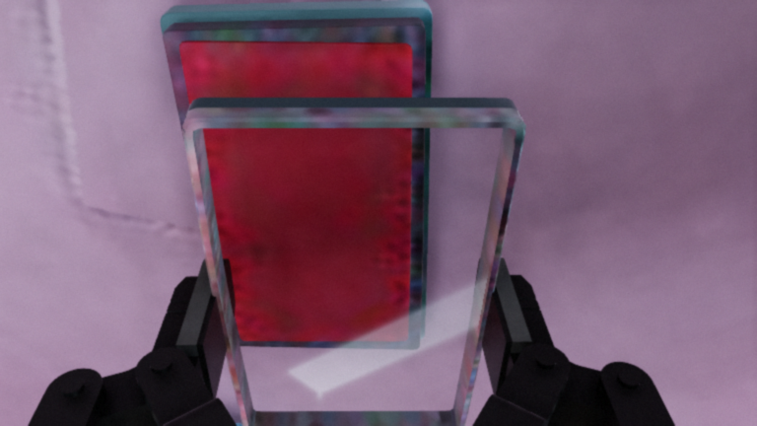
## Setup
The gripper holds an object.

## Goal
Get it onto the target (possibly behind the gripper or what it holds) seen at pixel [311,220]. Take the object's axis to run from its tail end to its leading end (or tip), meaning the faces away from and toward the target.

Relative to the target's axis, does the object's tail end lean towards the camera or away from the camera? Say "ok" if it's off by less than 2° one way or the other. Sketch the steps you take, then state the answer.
If it were straight, the object would be seen about 42° from end-on
It's seen about 46° from end-on
Its tail end leans 46 - 42 = 4° away from the camera, so its leading end points towards the camera
Final answer: away
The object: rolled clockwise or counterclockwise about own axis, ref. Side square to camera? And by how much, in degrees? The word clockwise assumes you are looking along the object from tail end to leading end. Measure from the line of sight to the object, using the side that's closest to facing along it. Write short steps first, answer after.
Across its leading end, its midline runs from (221, 294) to (482, 291)
Square to the camera, that would run from (221, 295) to (482, 290)
So it's rolled about 0°
Final answer: 0°
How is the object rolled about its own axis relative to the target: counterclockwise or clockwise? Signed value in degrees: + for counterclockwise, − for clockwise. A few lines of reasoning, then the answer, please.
Across its leading end, its midline runs from (221, 294) to (482, 291)
Matched to the target, that would run from (222, 299) to (483, 286)
So it's rolled about 3° clockwise
Final answer: -3
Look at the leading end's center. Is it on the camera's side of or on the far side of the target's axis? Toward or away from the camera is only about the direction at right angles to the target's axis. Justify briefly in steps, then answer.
Leading end at (353, 293), target at (311, 220)
Gap along the axis ≈ 23.9 mm
Pushed straight on, it lands at (357, 244)
Its miss has a component of 17.9 px away from the camera
Scale that way ≈ 2.46 px/mm
Offset = 17.9 / 2.46 = 7.3 mm
Final answer: far side
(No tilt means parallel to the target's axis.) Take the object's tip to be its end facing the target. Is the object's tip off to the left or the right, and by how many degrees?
The left, 4°
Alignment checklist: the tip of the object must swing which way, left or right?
right
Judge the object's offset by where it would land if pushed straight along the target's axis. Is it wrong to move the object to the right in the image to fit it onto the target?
Yes
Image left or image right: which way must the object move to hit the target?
Image left
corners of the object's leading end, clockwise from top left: (181, 96), (519, 97), (459, 413), (246, 418)
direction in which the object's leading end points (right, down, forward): [-0.04, -0.62, 0.78]
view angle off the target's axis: 36°
